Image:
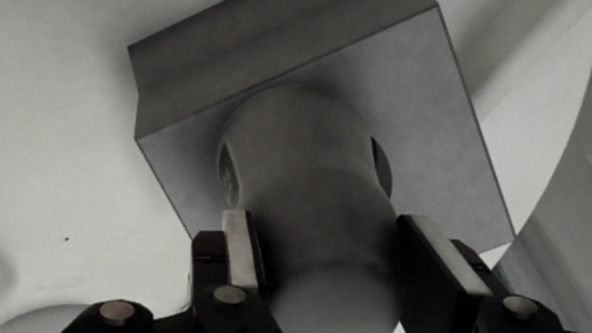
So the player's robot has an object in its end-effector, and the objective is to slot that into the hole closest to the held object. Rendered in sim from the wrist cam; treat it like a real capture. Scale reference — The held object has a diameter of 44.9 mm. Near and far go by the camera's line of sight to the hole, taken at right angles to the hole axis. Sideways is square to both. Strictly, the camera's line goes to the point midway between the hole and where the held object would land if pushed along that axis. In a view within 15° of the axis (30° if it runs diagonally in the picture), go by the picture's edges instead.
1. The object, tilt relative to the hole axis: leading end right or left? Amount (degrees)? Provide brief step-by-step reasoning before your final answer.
Leading end at (293, 156)
50 mm back along its center line: (320, 259)
If it were straight, that would be at (325, 255)
The difference has a component of 6.5 px left
At about 4.44 px/mm, that's 6.5 / 4.44 = 1.5 mm
Its tail end leans asin(1.5 / 50) = 2° that way, so its leading end points right
So: right, 2 deg
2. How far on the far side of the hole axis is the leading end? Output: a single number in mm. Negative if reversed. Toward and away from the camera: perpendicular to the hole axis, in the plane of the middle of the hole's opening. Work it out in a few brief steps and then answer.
Leading end at (293, 156), hole at (309, 192)
Gap along the axis ≈ 1.0 mm
Pushed straight in, it lands at (292, 155)
Its miss has a component of 40.1 px toward the camera
Scale that way ≈ 2.98 px/mm
Offset = 40.1 / 2.98 = 13.5 mm
So: -13.5
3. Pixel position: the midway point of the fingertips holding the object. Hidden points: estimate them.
(319, 254)
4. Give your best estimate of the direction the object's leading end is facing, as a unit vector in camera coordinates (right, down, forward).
[0.02, -0.45, 0.89]
